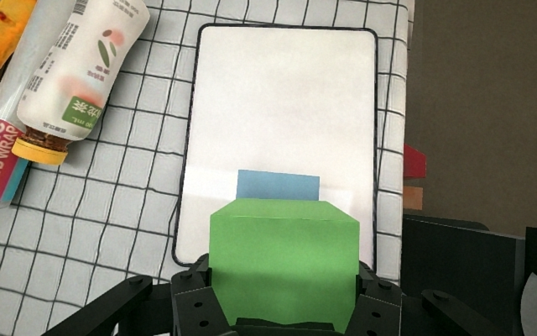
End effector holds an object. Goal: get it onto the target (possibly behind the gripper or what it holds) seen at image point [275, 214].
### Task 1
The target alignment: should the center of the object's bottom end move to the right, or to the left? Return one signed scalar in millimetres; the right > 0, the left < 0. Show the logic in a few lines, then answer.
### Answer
Leading end at (280, 243), target at (275, 214)
Gap along the axis ≈ 5.3 mm
Pushed straight on, it lands at (280, 242)
Its miss has a component of 4.8 px to the right
Scale that way ≈ 1.22 px/mm
Offset = 4.8 / 1.22 = 3.9 mm
=> -3.9
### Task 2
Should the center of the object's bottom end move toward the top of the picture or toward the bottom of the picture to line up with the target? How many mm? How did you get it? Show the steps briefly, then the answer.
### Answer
Leading end at (280, 243), target at (275, 214)
Gap along the axis ≈ 5.3 mm
Pushed straight on, it lands at (280, 242)
Its miss has a component of 27.4 px toward the bottom of the picture
Scale that way ≈ 1.25 px/mm
Offset = 27.4 / 1.25 = 21.9 mm
=> 21.9 mm up
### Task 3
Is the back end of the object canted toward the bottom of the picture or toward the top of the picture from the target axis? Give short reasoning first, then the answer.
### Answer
Leading end at (280, 243)
50 mm back along its center line: (281, 272)
If it were straight, that would be at (281, 262)
The difference has a component of 9.8 px toward the bottom of the picture
At about 1.85 px/mm, that's 9.8 / 1.85 = 5.3 mm
Its back end leans asin(5.3 / 50) = 6° that way, so its leading end points toward the top of the picture
=> Down
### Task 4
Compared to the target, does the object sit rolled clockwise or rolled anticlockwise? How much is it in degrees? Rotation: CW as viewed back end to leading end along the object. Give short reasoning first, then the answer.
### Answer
Across its leading end, its midline runs from (235, 241) to (326, 245)
Matched to the target, that would run from (236, 239) to (326, 248)
So it's rolled about 3° anticlockwise
=> 3 deg anticlockwise
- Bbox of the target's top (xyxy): [228, 168, 321, 263]
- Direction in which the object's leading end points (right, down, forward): [0.05, 0.02, 1.00]
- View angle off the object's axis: 18 deg
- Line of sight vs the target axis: 5 deg
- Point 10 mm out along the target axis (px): (275, 215)
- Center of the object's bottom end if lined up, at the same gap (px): (275, 215)
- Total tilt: 6 deg
